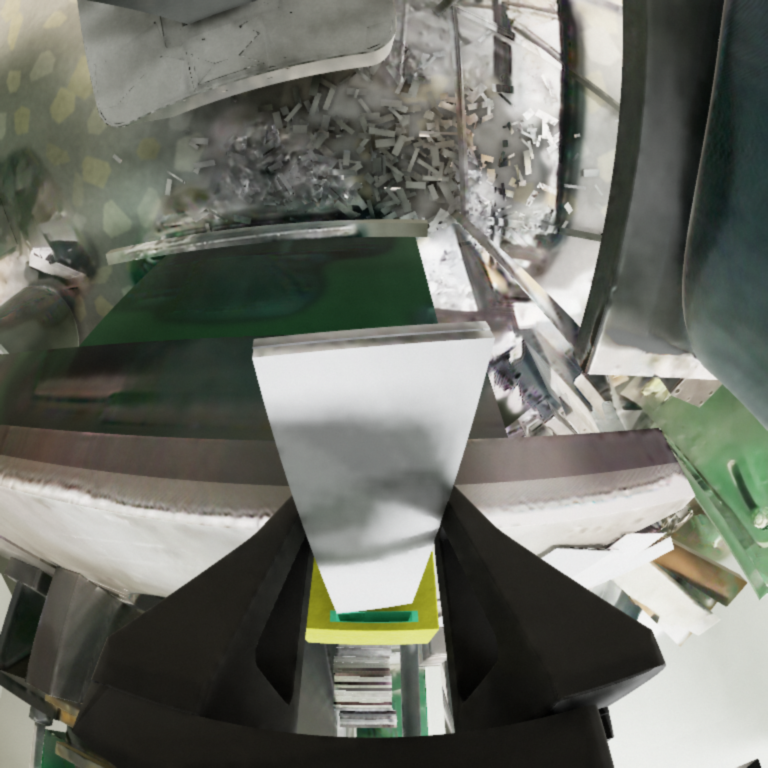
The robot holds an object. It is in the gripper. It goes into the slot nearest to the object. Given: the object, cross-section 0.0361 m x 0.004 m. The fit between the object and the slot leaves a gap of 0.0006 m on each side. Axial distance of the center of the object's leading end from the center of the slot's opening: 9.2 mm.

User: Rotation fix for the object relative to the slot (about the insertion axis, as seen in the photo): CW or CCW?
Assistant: CW
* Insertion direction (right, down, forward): [-0.02, 0.75, 0.66]
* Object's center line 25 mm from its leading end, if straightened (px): [373, 590]
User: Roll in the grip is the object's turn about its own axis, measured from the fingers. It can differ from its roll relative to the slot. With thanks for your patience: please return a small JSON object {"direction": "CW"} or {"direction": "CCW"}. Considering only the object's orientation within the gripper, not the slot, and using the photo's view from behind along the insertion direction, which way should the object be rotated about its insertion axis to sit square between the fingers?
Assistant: {"direction": "CW"}
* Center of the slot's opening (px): [374, 617]
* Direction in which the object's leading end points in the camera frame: [-0.02, 0.73, 0.68]
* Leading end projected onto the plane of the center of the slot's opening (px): [374, 609]
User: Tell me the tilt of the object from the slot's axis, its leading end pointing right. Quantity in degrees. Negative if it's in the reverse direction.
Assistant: -0.2
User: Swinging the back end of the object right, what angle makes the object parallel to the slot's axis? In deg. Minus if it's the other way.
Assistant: -0.2
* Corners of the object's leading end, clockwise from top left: [335, 605], [410, 595], [412, 603], [336, 613]
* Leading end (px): [374, 605]
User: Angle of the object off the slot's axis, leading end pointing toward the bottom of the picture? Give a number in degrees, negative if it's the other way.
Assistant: -1.4
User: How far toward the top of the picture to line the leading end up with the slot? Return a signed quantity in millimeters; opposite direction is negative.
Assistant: -3.9
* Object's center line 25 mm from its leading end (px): [374, 591]
